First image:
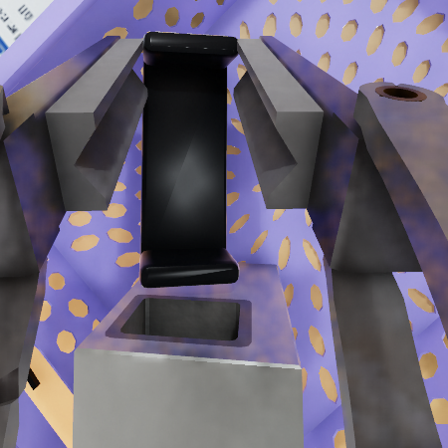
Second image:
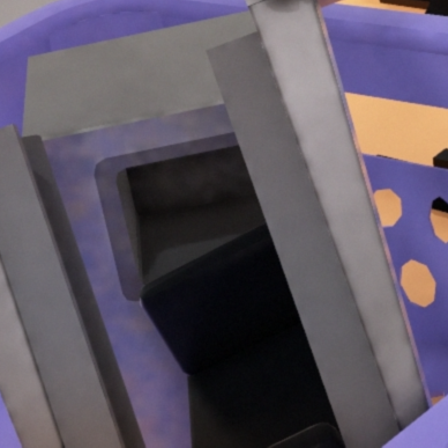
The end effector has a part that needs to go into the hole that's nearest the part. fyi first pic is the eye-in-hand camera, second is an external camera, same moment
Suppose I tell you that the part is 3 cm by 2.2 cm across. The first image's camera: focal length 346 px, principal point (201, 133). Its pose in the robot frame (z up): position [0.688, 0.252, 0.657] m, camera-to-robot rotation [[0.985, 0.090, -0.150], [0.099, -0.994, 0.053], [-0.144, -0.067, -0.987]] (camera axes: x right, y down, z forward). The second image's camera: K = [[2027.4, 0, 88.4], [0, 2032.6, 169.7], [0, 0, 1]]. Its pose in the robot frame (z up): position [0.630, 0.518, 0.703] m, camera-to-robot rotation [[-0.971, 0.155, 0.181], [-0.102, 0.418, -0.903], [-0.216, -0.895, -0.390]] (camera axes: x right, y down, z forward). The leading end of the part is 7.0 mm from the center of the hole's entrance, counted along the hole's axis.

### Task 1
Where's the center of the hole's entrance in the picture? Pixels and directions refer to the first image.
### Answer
(184, 316)
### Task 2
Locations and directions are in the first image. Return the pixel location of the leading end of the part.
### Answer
(186, 275)
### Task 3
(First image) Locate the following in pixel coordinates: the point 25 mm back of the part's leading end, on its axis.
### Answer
(187, 196)
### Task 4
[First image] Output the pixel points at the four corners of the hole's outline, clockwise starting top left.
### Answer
(144, 297), (240, 302), (237, 341), (117, 333)
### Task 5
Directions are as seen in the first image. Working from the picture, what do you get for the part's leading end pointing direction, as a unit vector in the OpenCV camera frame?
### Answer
[-0.01, 1.00, -0.05]
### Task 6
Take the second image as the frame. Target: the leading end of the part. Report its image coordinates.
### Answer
(243, 296)
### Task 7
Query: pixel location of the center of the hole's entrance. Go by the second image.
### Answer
(214, 212)
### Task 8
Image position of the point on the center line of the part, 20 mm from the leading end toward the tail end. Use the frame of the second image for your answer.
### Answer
(249, 351)
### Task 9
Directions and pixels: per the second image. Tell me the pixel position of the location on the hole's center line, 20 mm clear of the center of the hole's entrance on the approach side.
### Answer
(222, 263)
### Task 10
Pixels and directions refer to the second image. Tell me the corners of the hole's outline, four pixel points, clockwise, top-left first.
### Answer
(113, 170), (291, 134), (314, 252), (140, 287)
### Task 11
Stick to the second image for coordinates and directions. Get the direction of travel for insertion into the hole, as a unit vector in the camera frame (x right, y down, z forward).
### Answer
[0.00, -0.40, 0.92]
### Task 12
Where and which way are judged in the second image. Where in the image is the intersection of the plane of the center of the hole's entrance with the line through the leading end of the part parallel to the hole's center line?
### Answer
(240, 278)
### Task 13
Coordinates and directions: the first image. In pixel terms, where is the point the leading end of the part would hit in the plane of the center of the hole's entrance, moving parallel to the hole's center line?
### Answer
(186, 297)
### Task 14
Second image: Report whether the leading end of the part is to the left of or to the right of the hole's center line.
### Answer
right
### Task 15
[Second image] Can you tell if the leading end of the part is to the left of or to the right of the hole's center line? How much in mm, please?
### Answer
3 mm right
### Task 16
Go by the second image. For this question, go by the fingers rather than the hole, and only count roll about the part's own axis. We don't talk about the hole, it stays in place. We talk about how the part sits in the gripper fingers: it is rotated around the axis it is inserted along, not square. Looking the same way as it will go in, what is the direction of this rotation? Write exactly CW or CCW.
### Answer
CCW
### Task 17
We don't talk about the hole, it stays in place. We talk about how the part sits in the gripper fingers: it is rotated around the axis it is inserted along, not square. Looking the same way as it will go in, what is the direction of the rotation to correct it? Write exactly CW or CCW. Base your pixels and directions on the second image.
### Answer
CW
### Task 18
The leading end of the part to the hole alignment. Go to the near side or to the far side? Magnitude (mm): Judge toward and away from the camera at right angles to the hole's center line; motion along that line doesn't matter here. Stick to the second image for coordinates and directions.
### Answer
13 mm to the near side
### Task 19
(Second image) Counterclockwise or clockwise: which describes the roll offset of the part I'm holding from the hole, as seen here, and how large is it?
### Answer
Counterclockwise, 17°.
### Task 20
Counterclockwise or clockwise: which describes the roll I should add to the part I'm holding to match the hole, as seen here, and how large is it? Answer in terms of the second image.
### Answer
Clockwise, 17°.
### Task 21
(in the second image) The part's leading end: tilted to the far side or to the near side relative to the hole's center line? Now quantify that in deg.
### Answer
1 degree to the far side
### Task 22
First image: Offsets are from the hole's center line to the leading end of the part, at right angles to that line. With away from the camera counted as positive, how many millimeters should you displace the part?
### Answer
-13 mm
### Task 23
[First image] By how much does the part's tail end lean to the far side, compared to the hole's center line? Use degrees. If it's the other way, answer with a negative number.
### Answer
-1
